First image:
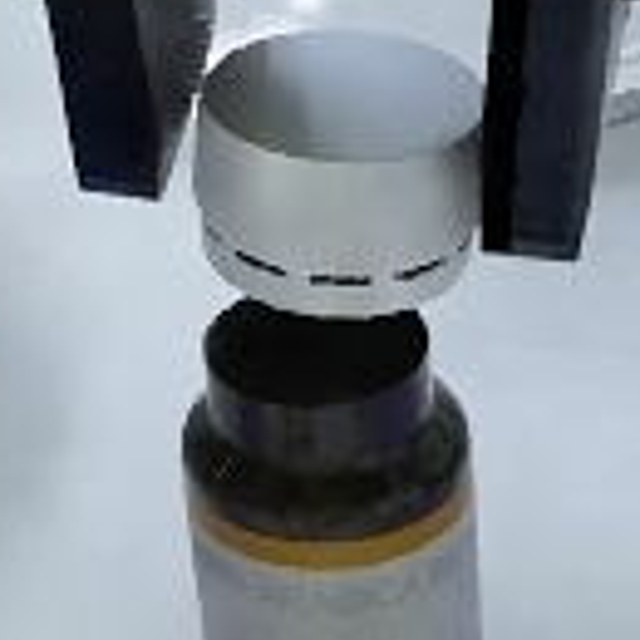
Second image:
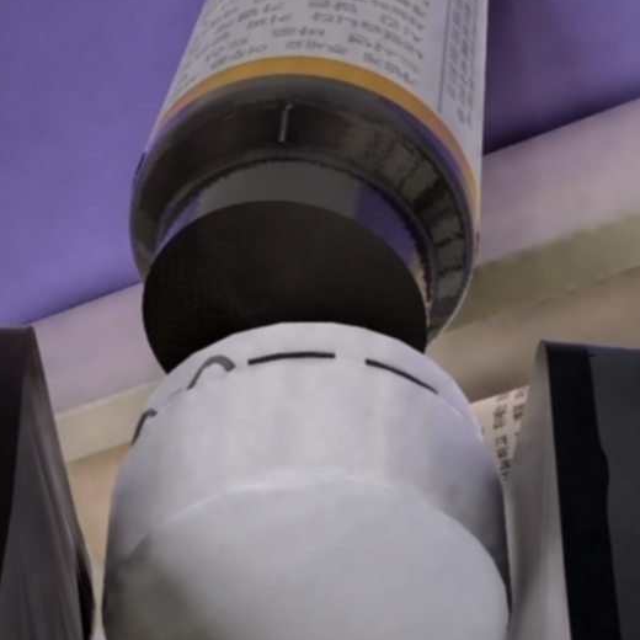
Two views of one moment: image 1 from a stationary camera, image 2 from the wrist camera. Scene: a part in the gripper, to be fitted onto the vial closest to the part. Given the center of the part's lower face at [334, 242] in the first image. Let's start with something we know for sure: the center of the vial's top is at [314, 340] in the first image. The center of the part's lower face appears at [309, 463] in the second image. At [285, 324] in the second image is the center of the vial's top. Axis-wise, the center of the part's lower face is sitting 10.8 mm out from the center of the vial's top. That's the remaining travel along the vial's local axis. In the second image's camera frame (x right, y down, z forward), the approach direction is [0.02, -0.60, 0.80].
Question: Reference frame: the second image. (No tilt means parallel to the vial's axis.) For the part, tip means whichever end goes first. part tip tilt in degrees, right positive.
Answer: -6
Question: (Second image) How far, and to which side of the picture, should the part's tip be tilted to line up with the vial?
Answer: 6° to the right
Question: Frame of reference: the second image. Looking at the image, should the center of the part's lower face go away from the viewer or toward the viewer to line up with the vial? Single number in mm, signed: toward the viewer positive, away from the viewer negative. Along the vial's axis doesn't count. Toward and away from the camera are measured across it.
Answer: 1.8
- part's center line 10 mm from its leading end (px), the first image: [340, 130]
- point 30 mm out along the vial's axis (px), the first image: [284, 6]
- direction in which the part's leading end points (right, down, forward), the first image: [0.06, 0.87, 0.49]
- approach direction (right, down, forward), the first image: [0.16, 0.88, 0.45]
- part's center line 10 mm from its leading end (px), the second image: [309, 583]
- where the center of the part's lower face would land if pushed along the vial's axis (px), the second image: [328, 356]
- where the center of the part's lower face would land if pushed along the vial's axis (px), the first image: [344, 357]
